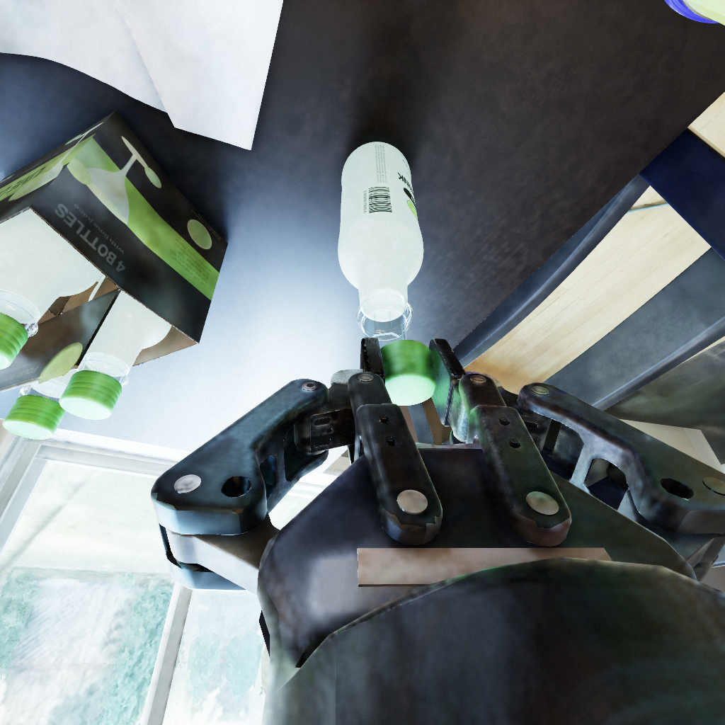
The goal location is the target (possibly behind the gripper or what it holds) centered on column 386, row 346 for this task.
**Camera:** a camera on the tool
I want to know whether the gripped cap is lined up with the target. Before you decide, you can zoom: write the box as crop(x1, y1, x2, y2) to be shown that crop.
crop(320, 280, 460, 420)
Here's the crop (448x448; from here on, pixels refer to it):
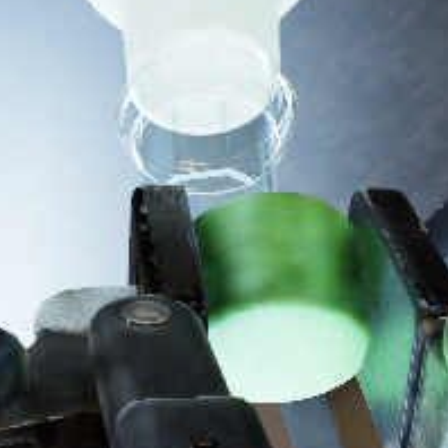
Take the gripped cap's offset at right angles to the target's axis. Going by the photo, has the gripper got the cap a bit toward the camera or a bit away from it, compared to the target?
A bit toward the camera, 4 mm.
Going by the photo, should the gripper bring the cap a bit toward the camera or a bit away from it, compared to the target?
A bit away from the camera, 4 mm.
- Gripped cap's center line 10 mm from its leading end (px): x=272, y=308
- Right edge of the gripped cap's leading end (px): x=359, y=241
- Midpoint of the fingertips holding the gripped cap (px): x=263, y=250
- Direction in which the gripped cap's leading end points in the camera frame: [-0.02, -0.79, 0.61]
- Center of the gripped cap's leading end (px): x=266, y=249
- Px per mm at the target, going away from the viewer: 4.4
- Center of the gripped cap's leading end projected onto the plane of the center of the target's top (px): x=260, y=193
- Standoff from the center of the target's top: 10 mm
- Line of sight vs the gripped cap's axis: 52°
